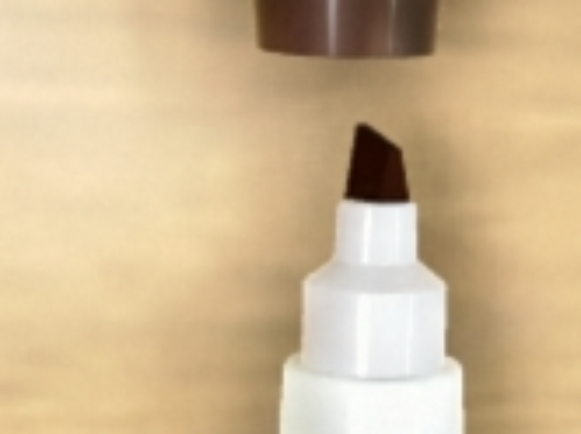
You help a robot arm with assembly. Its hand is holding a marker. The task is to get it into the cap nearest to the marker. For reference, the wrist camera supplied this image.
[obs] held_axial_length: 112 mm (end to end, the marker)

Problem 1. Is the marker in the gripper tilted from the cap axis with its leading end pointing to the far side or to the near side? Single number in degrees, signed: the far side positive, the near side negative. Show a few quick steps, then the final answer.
Leading end at [374, 123]
20 mm back along its center line: [369, 354]
If it were straight, that would be at [371, 348]
The difference has a component of 7.0 px to the near side
At about 3.42 px/mm, that's 7.0 / 3.42 = 2.0 mm
Its back end leans asin(2.0 / 20) = 6° that way, so its leading end points to the far side
Answer: +6
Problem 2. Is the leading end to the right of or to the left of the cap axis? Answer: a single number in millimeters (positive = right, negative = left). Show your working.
Leading end at [374, 123], cap at [346, 51]
Gap along the axis ≈ 5.7 mm
Pushed straight in, it lands at [376, 54]
Its miss has a component of 29.4 px right
Scale that way ≈ 11.91 px/mm
Offset = 29.4 / 11.91 = 2.5 mm
Answer: +2.5
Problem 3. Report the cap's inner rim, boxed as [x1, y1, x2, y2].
[264, 45, 427, 58]
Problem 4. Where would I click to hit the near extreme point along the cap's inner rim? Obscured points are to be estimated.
[345, 58]
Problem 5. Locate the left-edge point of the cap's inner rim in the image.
[263, 48]
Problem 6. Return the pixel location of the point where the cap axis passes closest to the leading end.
[346, 119]
